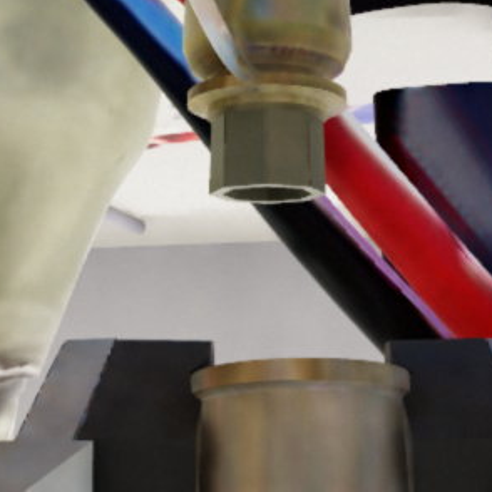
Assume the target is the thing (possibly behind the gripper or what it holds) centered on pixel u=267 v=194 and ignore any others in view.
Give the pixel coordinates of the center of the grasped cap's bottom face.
[299, 377]

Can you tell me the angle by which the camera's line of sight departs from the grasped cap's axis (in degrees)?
82°

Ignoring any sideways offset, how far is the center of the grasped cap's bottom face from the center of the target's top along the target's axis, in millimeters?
17.5 mm

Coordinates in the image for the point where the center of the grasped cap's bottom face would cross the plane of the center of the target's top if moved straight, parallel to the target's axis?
[296, 171]

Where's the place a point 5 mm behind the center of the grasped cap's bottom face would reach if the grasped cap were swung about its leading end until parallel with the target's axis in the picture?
[301, 446]

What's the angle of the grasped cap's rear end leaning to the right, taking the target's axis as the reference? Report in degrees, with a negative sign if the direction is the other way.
0

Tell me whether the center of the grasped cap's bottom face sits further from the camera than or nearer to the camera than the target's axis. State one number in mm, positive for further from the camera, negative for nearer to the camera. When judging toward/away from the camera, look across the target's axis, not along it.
-14.3

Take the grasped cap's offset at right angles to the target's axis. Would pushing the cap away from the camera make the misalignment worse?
No

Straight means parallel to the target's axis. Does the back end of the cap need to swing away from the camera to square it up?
Yes

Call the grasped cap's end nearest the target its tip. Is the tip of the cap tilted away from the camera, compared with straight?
Yes
